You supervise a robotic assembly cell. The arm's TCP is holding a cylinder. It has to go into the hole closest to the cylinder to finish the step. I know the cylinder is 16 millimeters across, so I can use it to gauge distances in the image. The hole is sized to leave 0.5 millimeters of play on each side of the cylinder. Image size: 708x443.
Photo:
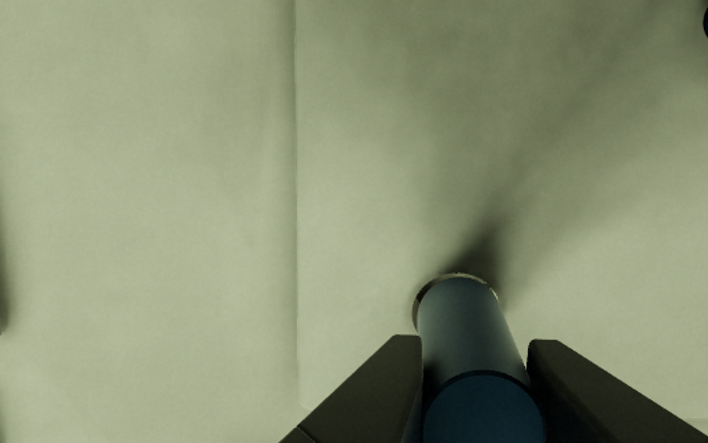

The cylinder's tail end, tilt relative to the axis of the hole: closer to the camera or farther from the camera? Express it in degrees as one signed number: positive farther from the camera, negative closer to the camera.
-14
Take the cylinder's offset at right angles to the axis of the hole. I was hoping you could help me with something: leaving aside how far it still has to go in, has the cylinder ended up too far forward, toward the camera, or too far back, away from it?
forward
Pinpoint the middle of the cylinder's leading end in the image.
(459,317)
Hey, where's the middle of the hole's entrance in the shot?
(455,312)
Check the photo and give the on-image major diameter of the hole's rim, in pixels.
87
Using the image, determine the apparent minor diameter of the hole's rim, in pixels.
76
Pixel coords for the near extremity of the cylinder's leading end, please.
(453,276)
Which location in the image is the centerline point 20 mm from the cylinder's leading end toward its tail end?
(466,353)
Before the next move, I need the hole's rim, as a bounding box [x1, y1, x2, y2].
[412, 273, 499, 350]
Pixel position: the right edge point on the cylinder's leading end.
(500,311)
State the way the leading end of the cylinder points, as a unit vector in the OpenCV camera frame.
[0.00, -0.09, 1.00]
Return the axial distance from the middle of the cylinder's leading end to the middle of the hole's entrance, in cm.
0.5
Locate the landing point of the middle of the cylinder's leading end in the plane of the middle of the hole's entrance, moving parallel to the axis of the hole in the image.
(457,304)
